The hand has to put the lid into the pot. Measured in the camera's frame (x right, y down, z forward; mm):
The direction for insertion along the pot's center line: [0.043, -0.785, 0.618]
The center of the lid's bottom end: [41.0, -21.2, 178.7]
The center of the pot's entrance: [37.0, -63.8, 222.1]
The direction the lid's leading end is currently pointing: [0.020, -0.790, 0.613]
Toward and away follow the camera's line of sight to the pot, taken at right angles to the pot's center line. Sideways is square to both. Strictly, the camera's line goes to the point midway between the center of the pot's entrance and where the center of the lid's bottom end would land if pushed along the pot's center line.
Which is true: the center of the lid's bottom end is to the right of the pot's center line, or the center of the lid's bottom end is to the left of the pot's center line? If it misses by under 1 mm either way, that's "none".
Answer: right
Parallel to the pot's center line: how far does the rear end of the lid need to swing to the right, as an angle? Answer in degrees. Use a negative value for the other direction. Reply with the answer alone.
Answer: -1.2
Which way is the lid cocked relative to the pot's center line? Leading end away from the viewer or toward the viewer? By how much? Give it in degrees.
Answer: toward, 0.7°
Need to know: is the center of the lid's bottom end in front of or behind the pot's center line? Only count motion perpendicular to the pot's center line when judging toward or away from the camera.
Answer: in front
